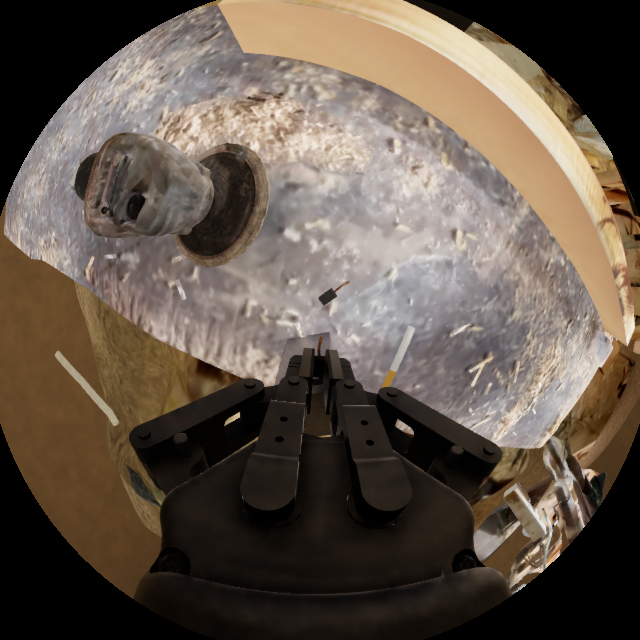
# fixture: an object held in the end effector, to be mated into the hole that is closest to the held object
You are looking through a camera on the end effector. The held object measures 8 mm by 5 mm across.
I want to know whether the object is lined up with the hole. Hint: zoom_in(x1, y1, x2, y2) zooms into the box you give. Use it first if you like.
zoom_in(270, 300, 370, 400)
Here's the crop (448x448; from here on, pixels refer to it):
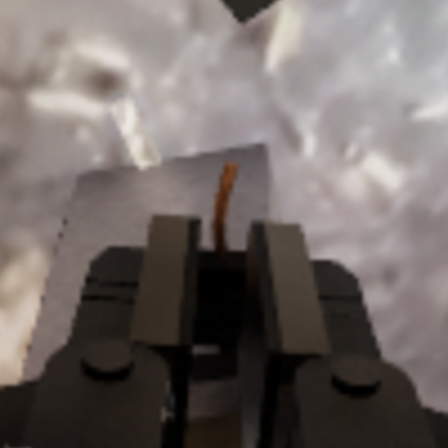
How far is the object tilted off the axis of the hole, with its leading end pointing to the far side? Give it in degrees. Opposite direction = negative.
5
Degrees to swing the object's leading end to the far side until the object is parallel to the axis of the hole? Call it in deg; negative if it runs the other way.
-5
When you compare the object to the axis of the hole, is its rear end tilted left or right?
right
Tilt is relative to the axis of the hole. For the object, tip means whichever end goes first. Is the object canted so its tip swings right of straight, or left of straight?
Left
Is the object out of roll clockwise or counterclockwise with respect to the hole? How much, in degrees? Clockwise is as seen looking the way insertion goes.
Unclear from this view: probably between 28 degrees clockwise and 4 degrees counterclockwise. I'd look again from closer, or from another side.
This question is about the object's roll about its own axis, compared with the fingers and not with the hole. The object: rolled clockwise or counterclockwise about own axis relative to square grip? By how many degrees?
Unclear from this view: somewhere between 10 degrees clockwise and 22 degrees counterclockwise. I'd look again from closer, or from another side.
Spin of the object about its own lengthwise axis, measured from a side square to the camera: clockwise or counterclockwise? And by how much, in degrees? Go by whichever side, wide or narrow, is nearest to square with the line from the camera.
Hard to tell from this view: somewhere between 23 degrees clockwise and 9 degrees counterclockwise. A closer look or another angle would help.
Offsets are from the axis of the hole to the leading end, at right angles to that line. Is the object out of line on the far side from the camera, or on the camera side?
On the far side from the camera, 3.0 mm.
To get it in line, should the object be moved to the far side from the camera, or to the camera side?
To the camera side, 3.0 mm.
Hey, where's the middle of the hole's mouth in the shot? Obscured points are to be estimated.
(218, 365)
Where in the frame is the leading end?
(214, 337)
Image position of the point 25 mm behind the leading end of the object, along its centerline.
(229, 190)
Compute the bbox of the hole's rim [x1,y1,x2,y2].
[184, 346, 253, 385]
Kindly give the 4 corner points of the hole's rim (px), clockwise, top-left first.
(185, 356), (252, 346), (253, 375), (184, 385)
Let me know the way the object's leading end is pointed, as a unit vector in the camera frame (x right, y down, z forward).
[-0.08, 0.90, 0.43]
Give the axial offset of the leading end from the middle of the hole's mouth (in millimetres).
2.9 mm
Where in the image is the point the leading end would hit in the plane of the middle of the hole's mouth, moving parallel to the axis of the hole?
(218, 352)
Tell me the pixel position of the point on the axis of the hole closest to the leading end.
(214, 350)
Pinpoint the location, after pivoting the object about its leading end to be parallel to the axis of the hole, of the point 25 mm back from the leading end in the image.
(178, 188)
